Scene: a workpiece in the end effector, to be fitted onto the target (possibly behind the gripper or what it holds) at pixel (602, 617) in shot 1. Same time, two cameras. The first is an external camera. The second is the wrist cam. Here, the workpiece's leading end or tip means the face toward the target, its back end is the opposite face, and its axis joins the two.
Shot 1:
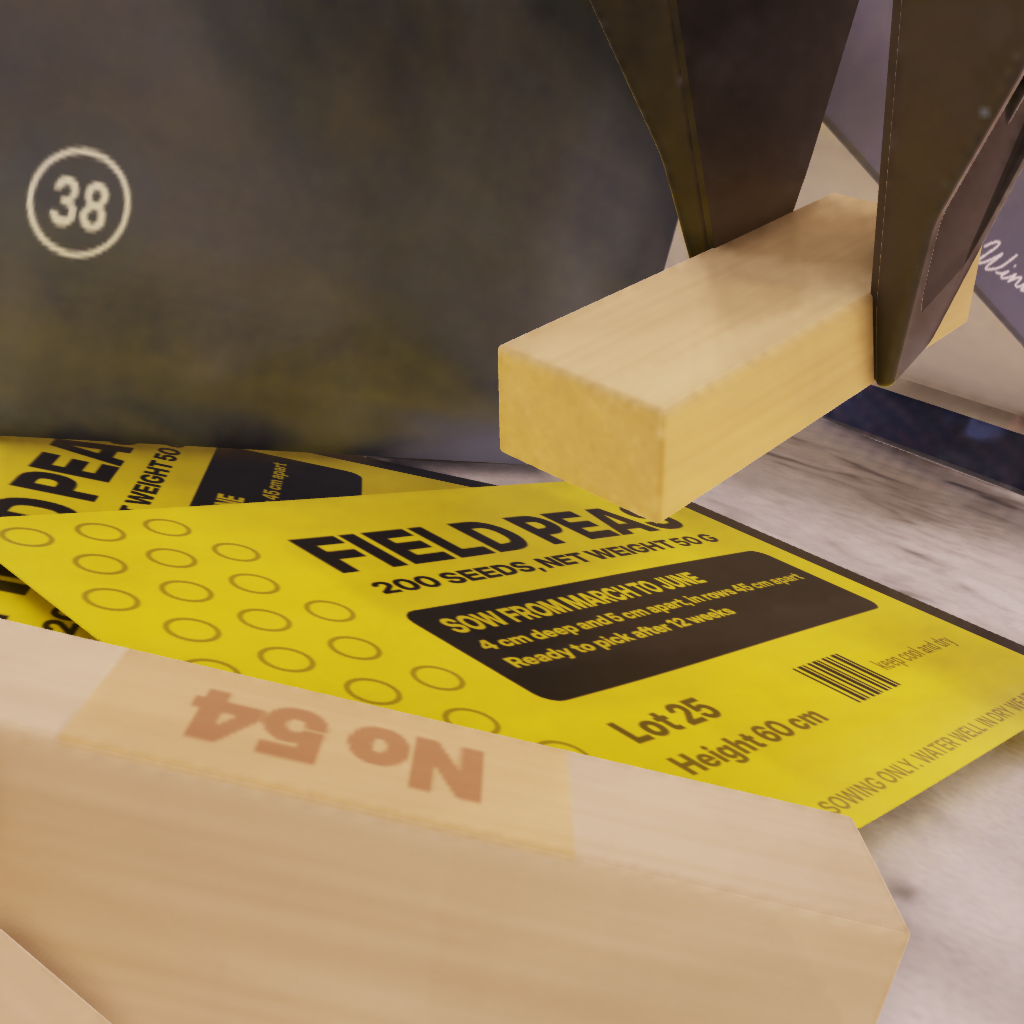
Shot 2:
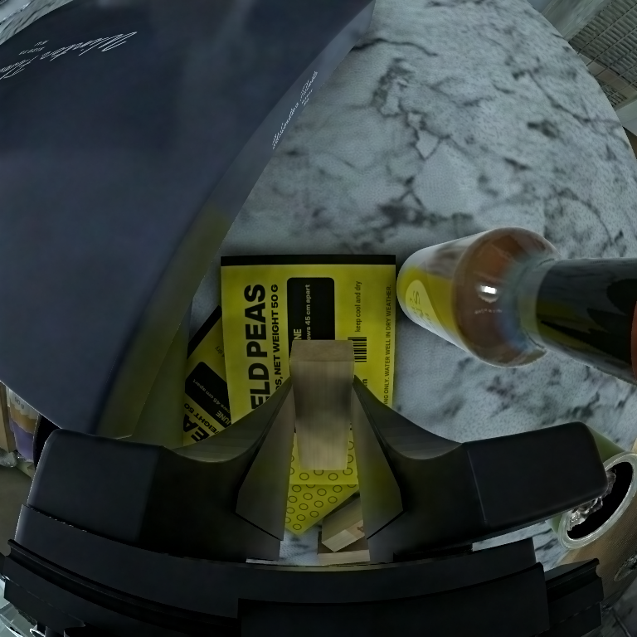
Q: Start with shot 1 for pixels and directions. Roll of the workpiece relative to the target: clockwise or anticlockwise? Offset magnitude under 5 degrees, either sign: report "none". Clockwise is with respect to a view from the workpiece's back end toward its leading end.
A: none
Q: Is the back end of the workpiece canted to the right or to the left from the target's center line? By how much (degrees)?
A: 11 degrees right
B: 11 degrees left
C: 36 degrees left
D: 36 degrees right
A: B
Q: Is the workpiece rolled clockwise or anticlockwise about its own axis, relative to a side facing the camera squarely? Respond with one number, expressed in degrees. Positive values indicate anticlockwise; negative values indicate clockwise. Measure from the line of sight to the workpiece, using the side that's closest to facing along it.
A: -32
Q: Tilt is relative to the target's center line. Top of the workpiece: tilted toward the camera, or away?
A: Toward
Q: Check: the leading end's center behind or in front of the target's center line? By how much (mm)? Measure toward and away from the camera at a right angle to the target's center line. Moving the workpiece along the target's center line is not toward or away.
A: in front, 0.1 mm
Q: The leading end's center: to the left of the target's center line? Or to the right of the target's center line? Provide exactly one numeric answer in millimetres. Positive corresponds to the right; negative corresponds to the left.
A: 11.0
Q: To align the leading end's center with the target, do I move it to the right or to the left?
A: left
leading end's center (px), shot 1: (754, 381)
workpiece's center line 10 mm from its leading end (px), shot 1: (761, 314)
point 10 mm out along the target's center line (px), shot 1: (621, 554)
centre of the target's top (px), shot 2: (308, 386)
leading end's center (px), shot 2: (323, 403)
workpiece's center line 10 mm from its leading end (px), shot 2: (322, 418)
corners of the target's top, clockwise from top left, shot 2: (219, 265), (395, 262), (386, 483), (238, 481)
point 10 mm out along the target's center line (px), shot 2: (307, 392)
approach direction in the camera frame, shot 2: [0.03, -0.13, 0.99]
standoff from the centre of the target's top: 39.1 mm
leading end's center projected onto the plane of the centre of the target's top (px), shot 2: (324, 378)
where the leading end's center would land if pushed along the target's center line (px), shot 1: (675, 639)
